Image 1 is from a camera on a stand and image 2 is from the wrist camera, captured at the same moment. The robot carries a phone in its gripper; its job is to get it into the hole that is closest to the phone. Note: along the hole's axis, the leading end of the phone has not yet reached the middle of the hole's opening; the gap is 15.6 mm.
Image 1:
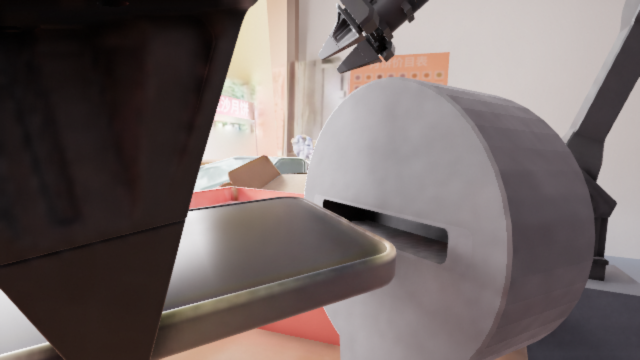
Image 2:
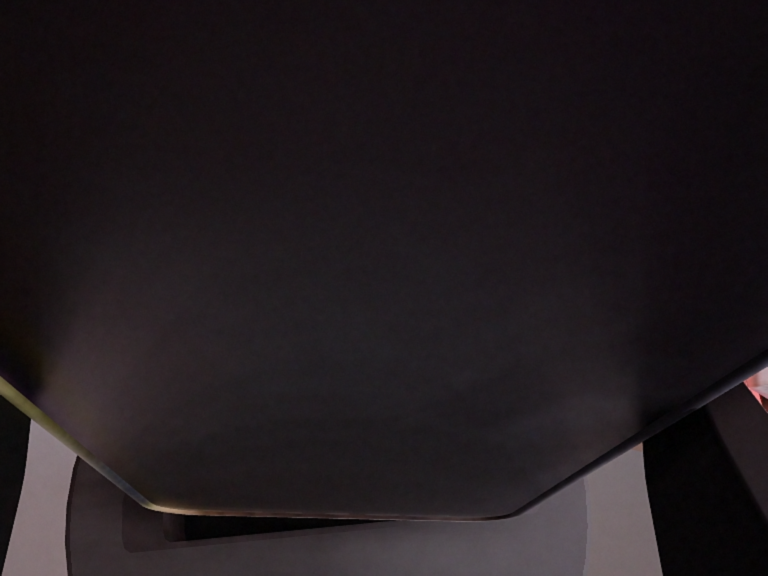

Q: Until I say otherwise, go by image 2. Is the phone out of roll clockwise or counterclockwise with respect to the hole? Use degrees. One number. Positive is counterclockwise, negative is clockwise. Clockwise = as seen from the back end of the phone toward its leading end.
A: -6.6
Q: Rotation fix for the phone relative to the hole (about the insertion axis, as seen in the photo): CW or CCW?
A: CCW
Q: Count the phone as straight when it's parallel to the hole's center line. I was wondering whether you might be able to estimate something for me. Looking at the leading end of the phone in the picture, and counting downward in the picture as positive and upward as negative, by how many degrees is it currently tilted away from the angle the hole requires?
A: +6.0°
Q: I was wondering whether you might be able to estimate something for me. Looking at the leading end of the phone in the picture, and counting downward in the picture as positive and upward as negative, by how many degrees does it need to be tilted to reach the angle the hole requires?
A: -6.0°
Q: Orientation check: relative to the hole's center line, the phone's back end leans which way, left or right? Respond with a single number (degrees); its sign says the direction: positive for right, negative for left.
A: 0.2
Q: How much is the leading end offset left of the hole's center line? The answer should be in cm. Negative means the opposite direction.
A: 0.06
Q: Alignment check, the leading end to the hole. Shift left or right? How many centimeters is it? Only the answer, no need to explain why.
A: Right, 0.06 cm
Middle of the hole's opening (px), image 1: (371, 225)
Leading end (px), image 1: (342, 227)
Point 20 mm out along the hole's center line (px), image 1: (332, 228)
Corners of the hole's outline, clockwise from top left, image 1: (323, 198), (448, 229), (446, 266), (322, 222)
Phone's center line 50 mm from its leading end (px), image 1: (221, 252)
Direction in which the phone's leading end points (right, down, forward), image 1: [0.86, -0.10, 0.50]
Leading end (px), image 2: (335, 494)
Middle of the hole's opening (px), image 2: (336, 498)
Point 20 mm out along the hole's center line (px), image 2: (338, 491)
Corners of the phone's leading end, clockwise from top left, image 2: (184, 466), (483, 475), (486, 522), (177, 515)
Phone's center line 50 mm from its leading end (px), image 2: (343, 438)
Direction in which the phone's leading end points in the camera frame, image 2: [-0.08, 0.43, 0.90]
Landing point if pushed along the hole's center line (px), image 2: (333, 499)
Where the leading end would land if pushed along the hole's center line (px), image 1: (372, 225)
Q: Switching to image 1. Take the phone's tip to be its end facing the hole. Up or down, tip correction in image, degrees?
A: Down 5.6°
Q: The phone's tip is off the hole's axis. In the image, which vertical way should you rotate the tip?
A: Down
